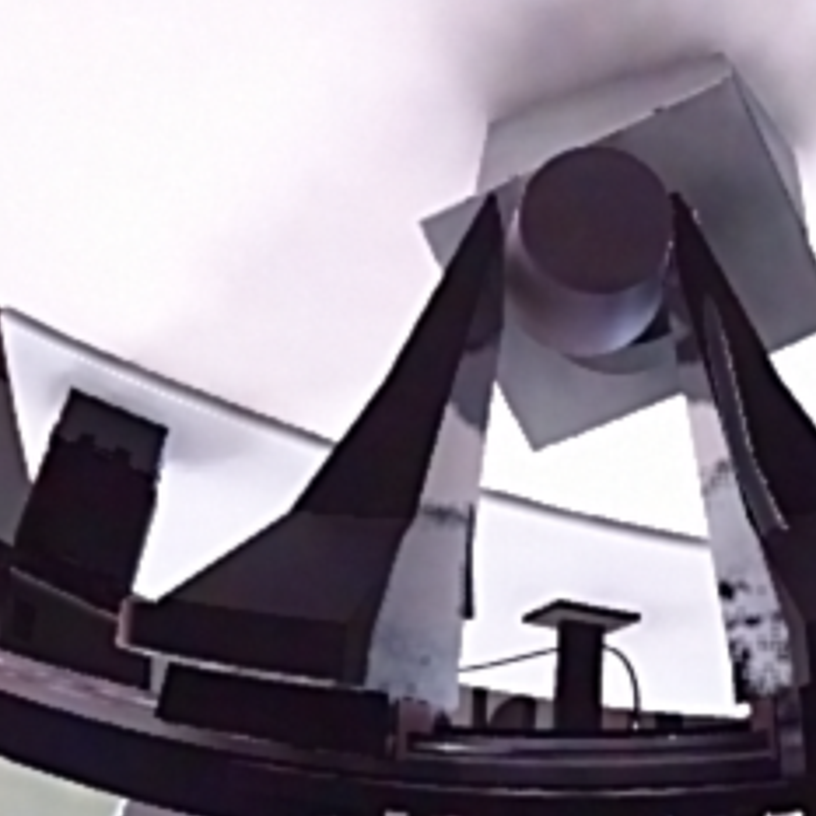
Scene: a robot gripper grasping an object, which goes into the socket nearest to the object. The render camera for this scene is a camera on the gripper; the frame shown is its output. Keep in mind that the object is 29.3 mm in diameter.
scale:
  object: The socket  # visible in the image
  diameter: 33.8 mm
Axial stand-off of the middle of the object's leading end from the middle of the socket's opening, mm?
Can't tell exactly from nearly end-on: roughly 2 to 18 mm. A look from the side would settle it.
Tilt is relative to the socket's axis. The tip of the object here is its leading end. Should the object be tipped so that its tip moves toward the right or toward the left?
Its tip should move toward the right.
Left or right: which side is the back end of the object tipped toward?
Right
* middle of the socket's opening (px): [616, 287]
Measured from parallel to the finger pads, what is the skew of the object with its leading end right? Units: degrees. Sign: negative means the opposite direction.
-5
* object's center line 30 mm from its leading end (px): [594, 226]
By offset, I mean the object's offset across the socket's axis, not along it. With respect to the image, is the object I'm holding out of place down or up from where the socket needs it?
up
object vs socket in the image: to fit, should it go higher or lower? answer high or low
low
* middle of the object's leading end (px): [582, 273]
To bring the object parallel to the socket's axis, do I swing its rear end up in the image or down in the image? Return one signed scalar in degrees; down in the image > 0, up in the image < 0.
+24
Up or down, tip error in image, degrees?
Down 24°
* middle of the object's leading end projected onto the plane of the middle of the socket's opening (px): [587, 265]
